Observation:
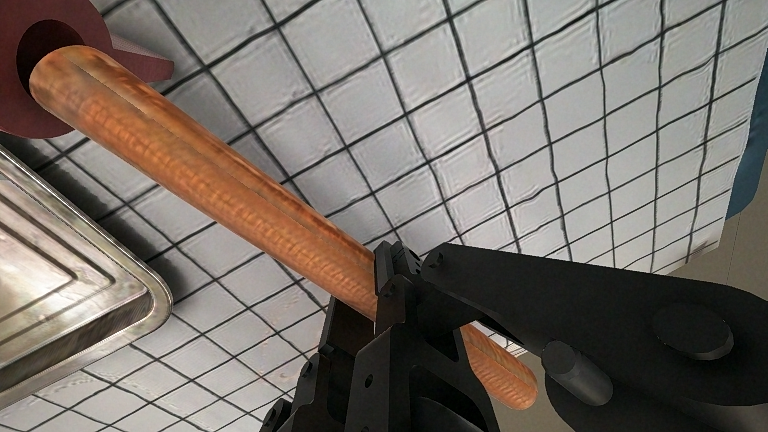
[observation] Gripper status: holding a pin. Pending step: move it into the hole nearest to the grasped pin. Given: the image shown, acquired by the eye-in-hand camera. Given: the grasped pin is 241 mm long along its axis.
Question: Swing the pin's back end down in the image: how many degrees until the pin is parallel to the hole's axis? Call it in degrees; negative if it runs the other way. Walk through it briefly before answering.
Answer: Leading end at (71, 77)
50 mm back along its center line: (219, 180)
If it were straight, that would be at (240, 147)
The difference has a component of 37.8 px down in the image
At about 2.64 px/mm, that's 37.8 / 2.64 = 14.3 mm
Its back end leans asin(14.3 / 50) = 17° that way, so its leading end points up in the image
So: -17
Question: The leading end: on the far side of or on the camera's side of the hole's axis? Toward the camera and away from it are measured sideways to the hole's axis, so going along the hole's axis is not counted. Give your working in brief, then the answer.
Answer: Leading end at (71, 77), hole at (58, 67)
Gap along the axis ≈ 6.0 mm
Pushed straight in, it lands at (45, 67)
Its miss has a component of 11.6 px towards the camera
Scale that way ≈ 3.03 px/mm
Offset = 11.6 / 3.03 = 3.8 mm
So: camera's side
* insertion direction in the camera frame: [-0.87, -0.34, -0.36]
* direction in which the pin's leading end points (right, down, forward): [-0.74, -0.60, -0.31]
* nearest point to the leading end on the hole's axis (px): (82, 77)
